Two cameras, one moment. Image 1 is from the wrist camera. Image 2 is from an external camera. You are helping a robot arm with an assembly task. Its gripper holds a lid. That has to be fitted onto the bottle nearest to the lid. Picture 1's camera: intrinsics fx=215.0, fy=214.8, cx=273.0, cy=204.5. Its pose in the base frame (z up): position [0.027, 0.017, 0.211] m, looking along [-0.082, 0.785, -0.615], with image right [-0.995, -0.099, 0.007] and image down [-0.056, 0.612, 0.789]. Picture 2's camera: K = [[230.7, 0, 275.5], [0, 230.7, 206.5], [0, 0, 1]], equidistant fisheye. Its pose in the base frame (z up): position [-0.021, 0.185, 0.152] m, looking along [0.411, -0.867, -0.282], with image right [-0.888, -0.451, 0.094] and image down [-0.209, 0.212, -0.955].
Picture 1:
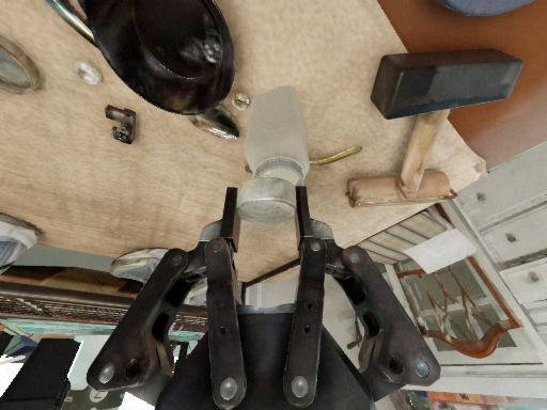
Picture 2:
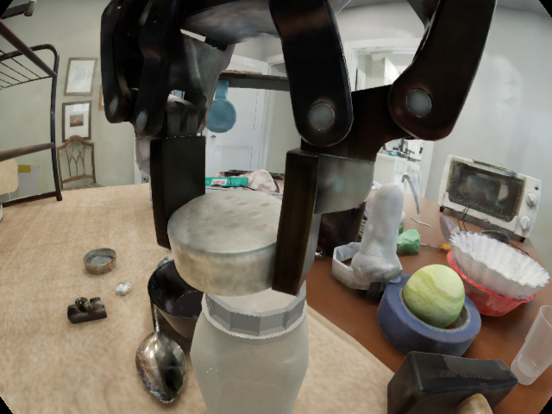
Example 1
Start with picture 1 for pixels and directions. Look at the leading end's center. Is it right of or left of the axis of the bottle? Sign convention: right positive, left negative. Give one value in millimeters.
-9
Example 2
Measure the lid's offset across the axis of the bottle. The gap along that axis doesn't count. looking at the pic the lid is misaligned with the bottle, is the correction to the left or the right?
to the right
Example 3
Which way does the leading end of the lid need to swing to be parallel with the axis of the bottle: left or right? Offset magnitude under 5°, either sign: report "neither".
neither
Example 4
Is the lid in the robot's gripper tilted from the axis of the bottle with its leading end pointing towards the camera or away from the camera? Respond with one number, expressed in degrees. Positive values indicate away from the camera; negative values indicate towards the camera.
-10
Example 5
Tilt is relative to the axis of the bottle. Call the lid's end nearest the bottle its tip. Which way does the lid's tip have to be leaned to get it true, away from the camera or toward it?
Away
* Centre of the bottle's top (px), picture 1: (279,184)
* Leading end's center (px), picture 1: (267,193)
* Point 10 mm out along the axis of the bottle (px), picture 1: (279,195)
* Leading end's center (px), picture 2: (234,254)
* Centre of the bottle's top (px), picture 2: (255,281)
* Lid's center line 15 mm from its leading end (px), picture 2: (232,215)
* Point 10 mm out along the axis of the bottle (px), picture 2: (257,255)
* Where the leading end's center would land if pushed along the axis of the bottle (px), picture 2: (234,273)
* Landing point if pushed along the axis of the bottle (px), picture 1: (267,184)
